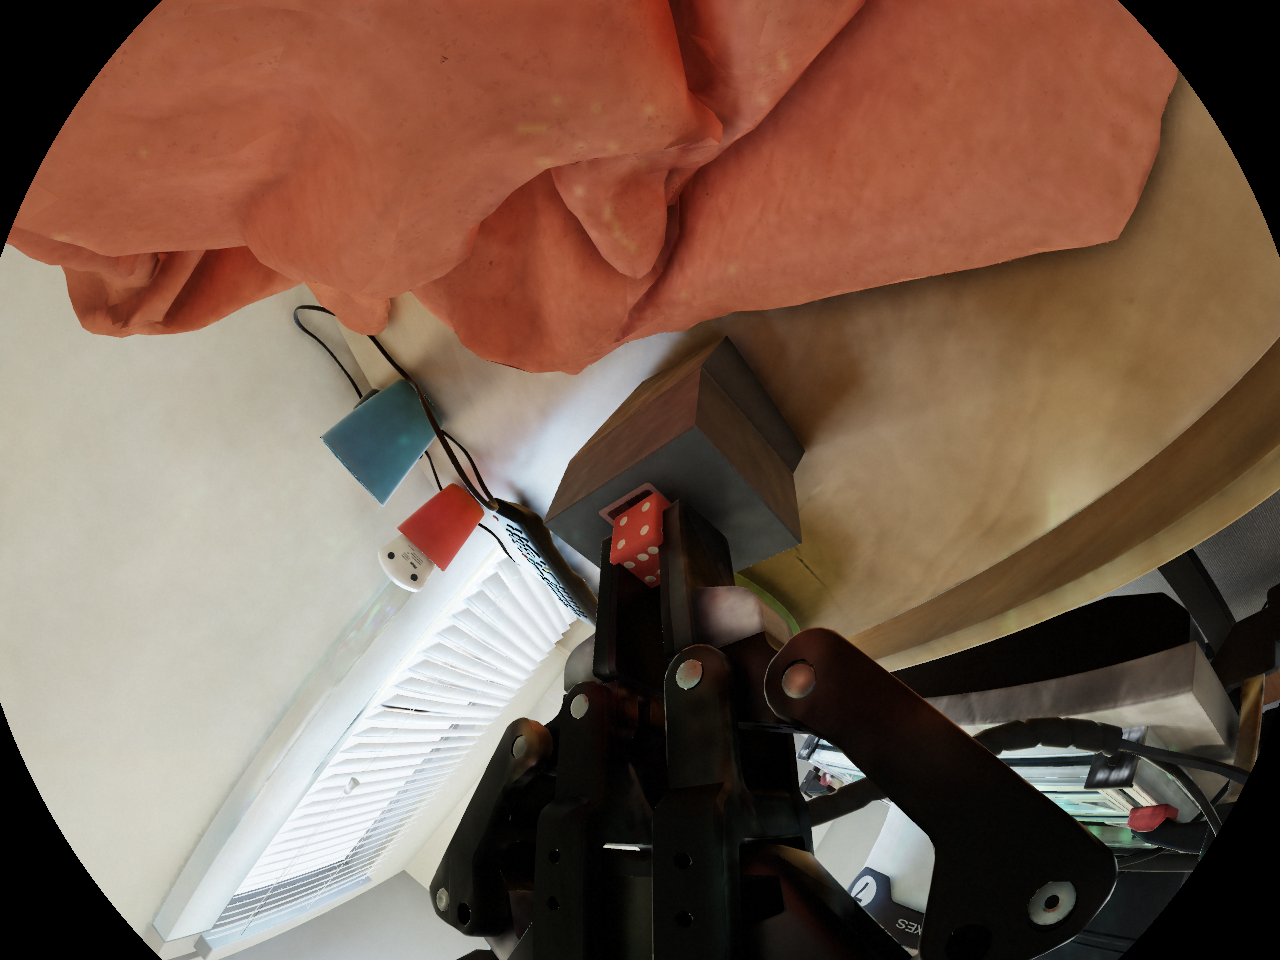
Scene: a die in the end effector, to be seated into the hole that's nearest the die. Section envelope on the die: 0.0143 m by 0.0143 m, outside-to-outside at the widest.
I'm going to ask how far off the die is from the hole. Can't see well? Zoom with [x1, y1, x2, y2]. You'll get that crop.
[550, 430, 730, 610]
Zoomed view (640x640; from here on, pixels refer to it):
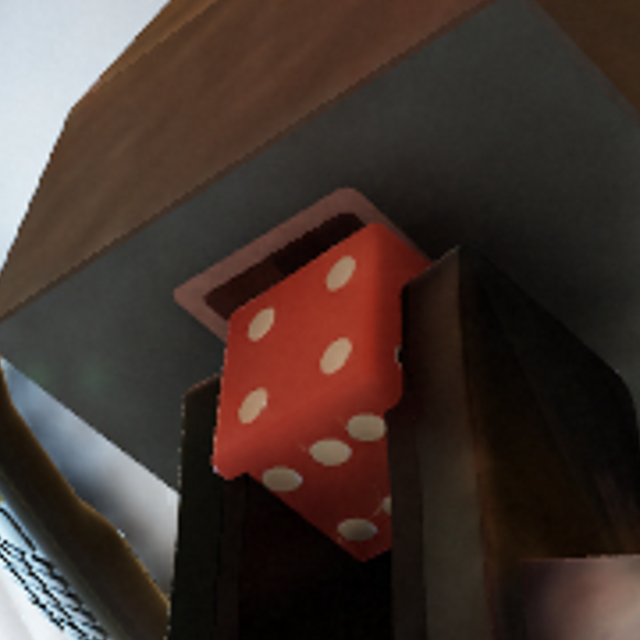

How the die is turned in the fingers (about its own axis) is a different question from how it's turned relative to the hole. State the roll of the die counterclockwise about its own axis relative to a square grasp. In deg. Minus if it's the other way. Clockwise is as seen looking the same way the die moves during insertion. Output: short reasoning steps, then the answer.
Across its leading end, its midline runs from (296, 364) to (447, 272)
Square in the fingers, that would run from (291, 361) to (451, 276)
So it's rolled about 4° counterclockwise
Final answer: 4

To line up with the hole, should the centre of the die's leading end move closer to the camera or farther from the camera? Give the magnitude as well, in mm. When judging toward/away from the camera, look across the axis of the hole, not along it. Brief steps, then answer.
Leading end at (369, 319), hole at (341, 317)
Gap along the axis ≈ 2.6 mm
Pushed straight in, it lands at (374, 293)
Its miss has a component of 29.5 px closer to the camera
Scale that way ≈ 9.8 px/mm
Offset = 29.5 / 9.8 = 3.0 mm
Final answer: 3.0 mm farther

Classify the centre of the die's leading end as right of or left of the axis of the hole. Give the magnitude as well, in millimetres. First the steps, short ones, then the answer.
Leading end at (369, 319), hole at (341, 317)
Gap along the axis ≈ 2.6 mm
Pushed straight in, it lands at (374, 293)
Its miss has a component of 27.8 px right
Scale that way ≈ 13.95 px/mm
Offset = 27.8 / 13.95 = 2.0 mm
Final answer: 2.0 mm right

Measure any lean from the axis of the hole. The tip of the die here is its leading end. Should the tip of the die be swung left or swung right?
It should be swung right.

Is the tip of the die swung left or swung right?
It's swung left.
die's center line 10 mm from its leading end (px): (365, 429)
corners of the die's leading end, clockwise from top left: (225, 312), (376, 213), (513, 326), (363, 414)
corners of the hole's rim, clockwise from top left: (198, 298), (347, 208), (486, 336), (336, 413)
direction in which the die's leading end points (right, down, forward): [0.05, -0.66, 0.75]
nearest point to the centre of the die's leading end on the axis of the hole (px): (336, 343)
